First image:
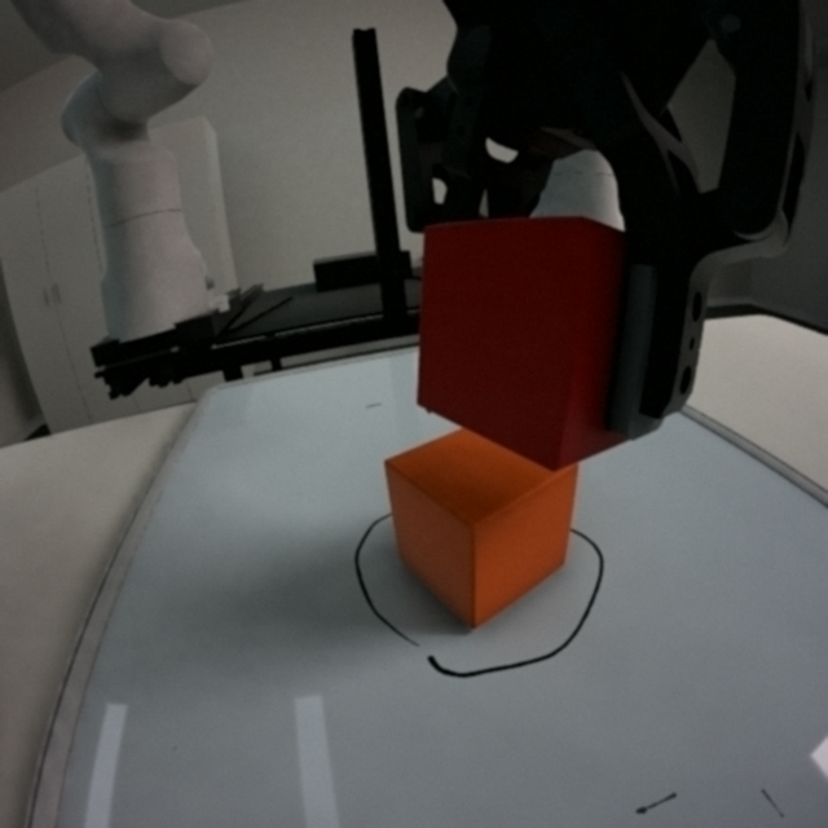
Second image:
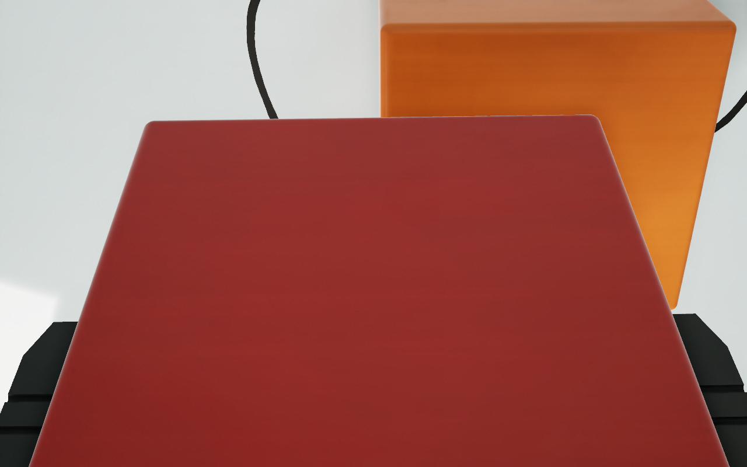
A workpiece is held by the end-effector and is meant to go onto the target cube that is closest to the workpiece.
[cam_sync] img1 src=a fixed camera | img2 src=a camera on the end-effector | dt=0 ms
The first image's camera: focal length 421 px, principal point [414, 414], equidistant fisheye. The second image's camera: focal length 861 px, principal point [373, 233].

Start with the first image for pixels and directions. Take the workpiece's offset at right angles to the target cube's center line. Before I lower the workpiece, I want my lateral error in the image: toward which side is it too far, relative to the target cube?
The right.
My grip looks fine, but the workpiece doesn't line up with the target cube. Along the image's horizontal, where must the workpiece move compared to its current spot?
To the left of it.
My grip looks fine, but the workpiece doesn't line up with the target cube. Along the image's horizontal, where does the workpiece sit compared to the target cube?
To the right of it.
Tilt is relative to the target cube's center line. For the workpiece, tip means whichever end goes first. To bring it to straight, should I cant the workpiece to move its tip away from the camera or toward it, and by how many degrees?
Tip away from the camera, 8°
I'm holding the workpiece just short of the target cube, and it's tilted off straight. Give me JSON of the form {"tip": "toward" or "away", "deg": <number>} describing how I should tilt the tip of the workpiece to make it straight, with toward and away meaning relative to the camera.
{"tip": "away", "deg": 8}
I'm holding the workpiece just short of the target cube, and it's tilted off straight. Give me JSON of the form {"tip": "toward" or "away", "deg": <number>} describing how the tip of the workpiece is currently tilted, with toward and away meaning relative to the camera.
{"tip": "toward", "deg": 8}
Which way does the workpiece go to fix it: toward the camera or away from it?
Away from the camera, 18 mm.
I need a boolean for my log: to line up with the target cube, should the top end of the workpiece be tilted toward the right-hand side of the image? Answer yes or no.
no
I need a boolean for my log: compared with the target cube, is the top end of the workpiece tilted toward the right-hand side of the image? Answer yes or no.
yes
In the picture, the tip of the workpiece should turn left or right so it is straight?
right
